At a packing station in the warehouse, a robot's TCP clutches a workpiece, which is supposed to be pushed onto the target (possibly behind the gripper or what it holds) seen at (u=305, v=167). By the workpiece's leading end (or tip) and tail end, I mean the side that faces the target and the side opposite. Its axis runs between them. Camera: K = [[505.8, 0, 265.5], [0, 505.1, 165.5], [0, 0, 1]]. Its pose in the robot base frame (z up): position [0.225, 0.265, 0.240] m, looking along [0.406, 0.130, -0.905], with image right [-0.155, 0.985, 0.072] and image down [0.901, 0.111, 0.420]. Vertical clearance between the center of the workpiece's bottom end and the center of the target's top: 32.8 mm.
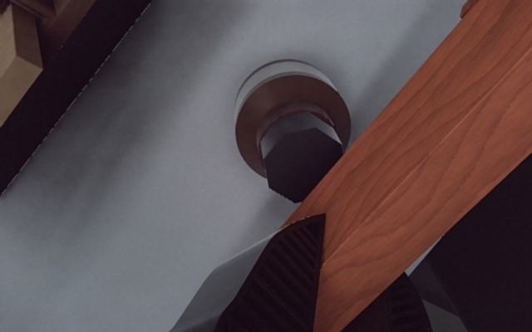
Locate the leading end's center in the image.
(303, 197)
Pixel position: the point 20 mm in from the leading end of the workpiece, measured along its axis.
(317, 240)
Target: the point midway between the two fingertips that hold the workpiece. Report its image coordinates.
(321, 247)
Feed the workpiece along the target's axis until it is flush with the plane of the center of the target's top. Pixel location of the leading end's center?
(291, 155)
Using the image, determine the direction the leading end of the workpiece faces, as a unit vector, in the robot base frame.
[-0.14, -0.09, -0.99]
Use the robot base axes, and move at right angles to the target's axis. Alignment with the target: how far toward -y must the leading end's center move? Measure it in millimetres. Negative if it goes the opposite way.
-6.2
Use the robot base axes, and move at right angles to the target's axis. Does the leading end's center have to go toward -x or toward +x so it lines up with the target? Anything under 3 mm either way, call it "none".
+x
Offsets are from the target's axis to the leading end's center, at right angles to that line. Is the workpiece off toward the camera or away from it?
toward
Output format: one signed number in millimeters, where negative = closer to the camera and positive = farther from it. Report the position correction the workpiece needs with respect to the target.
6.3
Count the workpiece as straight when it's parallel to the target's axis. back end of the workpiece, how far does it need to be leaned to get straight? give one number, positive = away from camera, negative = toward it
-10°
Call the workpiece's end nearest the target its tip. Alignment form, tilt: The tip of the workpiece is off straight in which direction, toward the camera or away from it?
The tip is off straight by 10° toward the camera.
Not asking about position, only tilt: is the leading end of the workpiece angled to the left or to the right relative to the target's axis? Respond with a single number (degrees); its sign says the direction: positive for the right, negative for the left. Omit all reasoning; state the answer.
-1
